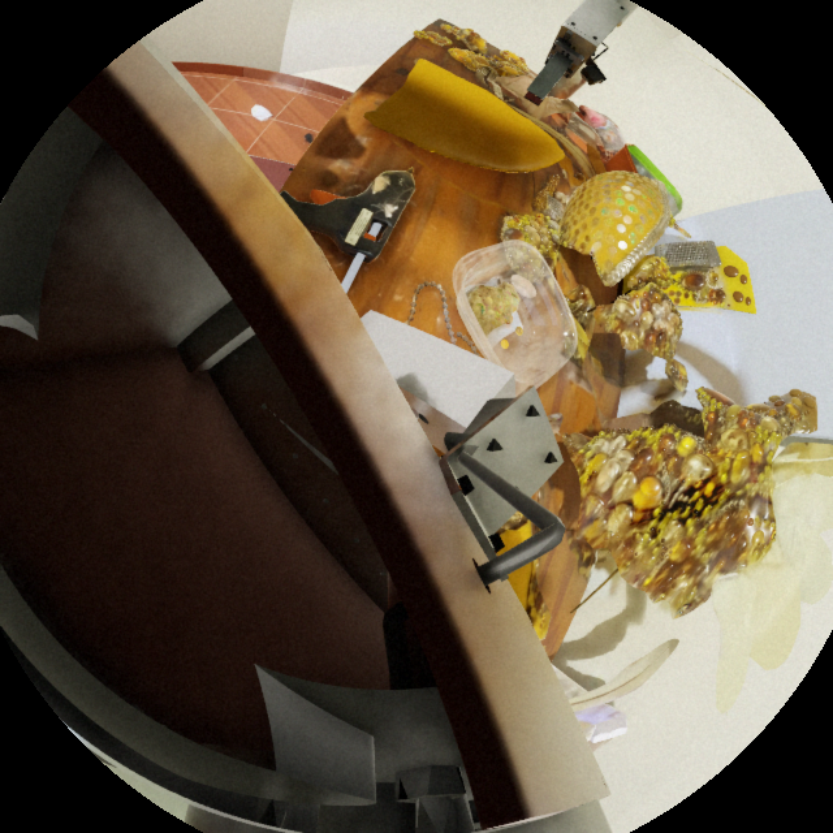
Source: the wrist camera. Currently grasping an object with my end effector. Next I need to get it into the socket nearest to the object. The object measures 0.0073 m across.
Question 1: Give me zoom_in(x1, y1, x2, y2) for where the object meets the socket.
zoom_in(350, 350, 490, 490)
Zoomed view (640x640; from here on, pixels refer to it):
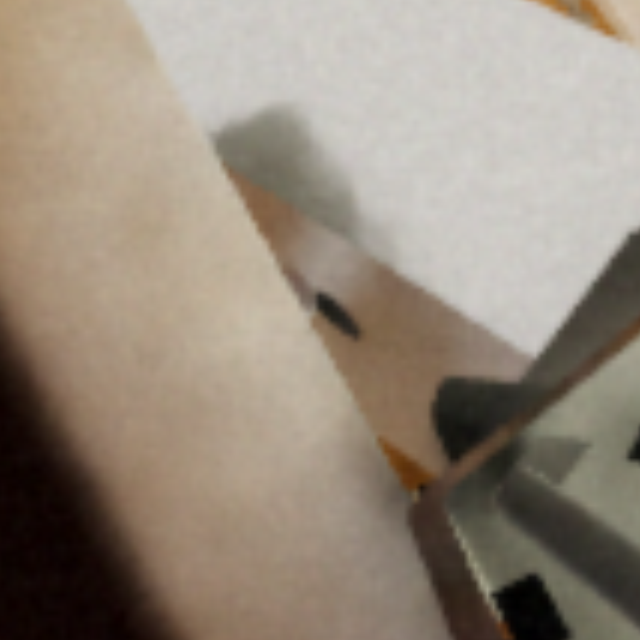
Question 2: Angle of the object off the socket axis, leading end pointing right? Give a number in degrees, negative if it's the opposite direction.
8
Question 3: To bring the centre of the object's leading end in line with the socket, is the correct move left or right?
Right
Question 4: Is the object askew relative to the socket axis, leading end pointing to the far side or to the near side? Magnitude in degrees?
13° to the far side
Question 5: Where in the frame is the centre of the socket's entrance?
(334, 313)
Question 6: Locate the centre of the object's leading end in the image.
(297, 288)
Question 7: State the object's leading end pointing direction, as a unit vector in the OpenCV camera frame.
[0.71, -0.53, 0.46]
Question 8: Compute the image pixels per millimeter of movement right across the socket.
7.9
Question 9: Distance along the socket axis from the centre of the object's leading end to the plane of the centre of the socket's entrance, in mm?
1.3 mm
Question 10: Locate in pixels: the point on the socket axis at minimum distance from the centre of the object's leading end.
(327, 320)
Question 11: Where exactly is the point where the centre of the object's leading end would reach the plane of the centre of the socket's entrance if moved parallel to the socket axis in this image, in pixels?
(304, 281)
